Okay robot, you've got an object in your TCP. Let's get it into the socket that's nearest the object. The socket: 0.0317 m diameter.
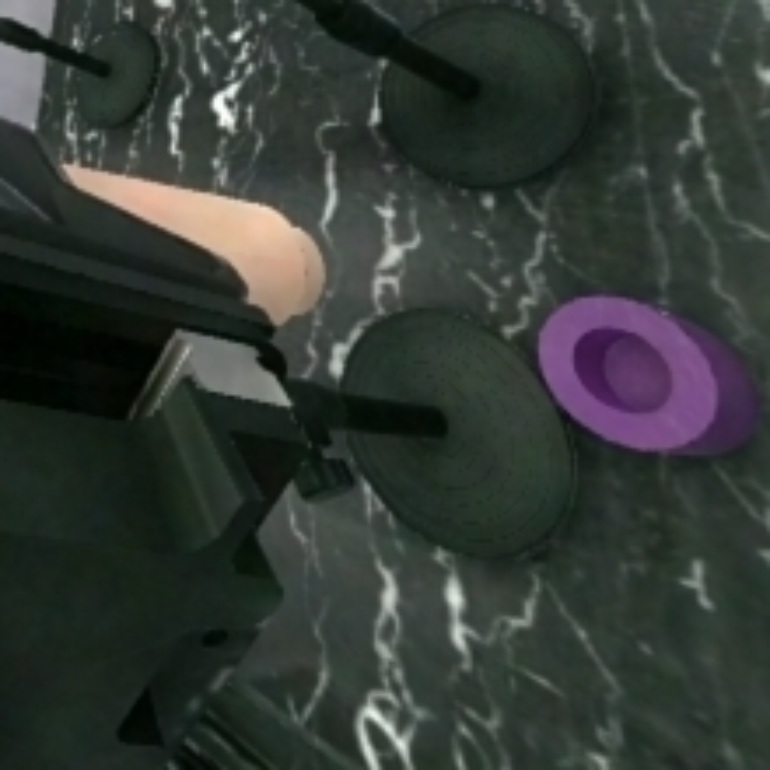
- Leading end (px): [290, 269]
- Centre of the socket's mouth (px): [620, 369]
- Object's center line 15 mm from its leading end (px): [248, 263]
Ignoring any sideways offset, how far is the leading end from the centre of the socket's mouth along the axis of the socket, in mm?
Hard to tell from this far: roughly 204 to 247 mm. A closer look would help.
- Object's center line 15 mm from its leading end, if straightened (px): [254, 259]
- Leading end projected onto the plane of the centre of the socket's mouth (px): [619, 357]
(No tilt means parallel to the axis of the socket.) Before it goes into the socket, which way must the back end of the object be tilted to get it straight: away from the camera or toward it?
The back end must be tilted 7° toward the camera.
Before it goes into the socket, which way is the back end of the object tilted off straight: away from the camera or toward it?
The back end is tilted 7° away from the camera.
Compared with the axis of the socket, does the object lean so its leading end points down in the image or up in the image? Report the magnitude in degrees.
Up, 5°
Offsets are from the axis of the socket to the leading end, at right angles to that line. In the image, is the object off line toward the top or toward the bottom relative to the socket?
Toward the top
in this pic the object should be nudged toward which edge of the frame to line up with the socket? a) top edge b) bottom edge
b
